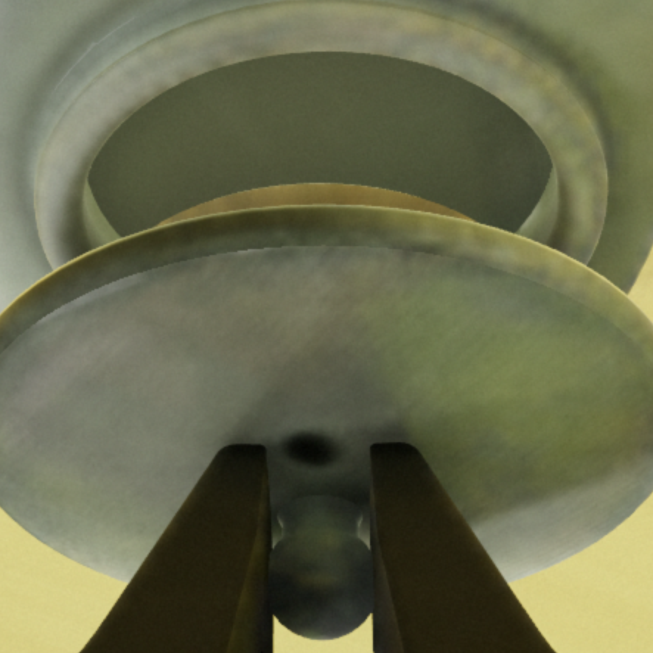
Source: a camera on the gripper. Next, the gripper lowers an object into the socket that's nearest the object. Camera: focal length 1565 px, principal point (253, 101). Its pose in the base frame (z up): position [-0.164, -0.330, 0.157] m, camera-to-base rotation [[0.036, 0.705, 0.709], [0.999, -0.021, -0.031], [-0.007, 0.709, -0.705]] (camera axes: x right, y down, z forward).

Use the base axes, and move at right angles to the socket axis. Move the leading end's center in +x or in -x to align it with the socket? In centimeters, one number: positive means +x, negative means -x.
-0.32
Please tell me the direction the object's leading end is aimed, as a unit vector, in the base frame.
[-0.03, 0.01, -1.00]
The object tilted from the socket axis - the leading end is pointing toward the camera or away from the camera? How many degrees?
2 degrees toward
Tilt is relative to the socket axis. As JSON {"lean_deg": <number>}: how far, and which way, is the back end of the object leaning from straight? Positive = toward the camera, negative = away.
{"lean_deg": -2}
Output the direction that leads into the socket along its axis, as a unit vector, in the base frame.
[0.00, 0.00, -1.00]
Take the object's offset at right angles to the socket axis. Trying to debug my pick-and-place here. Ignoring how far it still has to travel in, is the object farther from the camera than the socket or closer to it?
Farther
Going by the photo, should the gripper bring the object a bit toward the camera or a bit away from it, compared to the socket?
A bit toward the camera, 3.2 mm.
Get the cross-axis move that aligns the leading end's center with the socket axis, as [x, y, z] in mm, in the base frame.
[-3.2, 0.6, 0.0]
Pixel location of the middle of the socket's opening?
(321, 232)
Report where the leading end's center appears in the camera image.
(316, 320)
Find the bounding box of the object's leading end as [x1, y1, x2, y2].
[94, 177, 539, 436]
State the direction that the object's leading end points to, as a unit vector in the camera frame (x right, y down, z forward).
[0.01, -0.73, 0.68]
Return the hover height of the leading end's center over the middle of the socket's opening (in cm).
0.67
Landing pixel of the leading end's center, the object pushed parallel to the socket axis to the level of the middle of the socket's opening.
(314, 257)
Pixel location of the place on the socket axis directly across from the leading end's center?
(323, 296)
